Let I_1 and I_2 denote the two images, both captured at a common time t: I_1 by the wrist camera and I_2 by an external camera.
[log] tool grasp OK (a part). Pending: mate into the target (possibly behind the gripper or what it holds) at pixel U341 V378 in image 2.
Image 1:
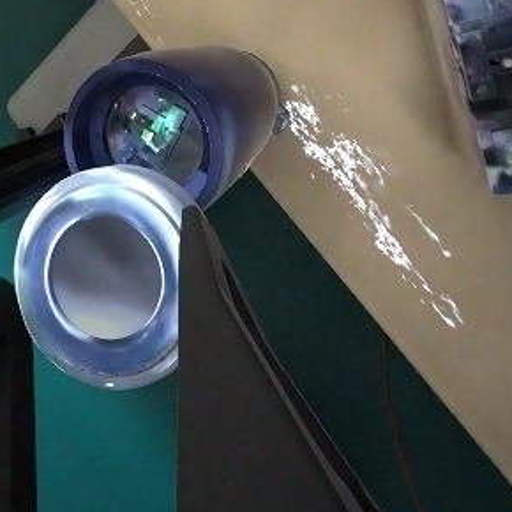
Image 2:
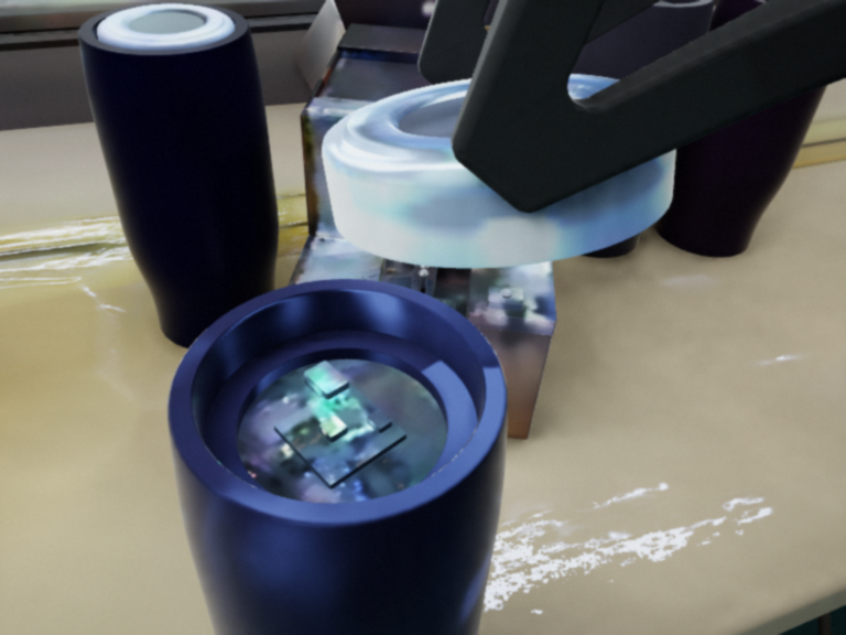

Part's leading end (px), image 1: (123, 262)
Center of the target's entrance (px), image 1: (137, 146)
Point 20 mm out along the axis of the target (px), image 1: (113, 159)
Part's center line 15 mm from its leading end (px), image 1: (104, 277)
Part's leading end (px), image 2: (497, 194)
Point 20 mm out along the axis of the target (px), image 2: (338, 306)
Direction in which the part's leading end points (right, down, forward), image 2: [0.11, 0.86, 0.50]
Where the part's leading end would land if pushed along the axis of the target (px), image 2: (474, 364)
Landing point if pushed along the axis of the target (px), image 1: (173, 211)

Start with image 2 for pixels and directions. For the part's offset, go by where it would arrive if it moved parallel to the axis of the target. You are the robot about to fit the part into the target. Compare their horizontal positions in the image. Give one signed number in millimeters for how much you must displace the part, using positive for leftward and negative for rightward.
+29 mm

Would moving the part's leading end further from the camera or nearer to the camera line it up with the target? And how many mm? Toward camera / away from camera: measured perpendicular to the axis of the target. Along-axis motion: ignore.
Nearer, 6 mm

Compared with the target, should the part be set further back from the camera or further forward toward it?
Further forward

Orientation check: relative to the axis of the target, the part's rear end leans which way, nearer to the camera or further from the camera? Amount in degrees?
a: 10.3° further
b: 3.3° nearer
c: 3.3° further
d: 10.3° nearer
a

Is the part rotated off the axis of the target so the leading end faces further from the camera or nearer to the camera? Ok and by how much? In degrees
Nearer, 10.3°

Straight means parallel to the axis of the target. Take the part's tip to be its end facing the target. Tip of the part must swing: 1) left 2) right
1

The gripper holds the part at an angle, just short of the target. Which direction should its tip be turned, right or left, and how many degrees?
Left, 9.4 degrees

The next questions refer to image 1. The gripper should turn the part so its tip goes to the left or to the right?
So the tip goes to the right.

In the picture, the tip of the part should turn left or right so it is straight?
right

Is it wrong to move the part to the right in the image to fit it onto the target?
Yes
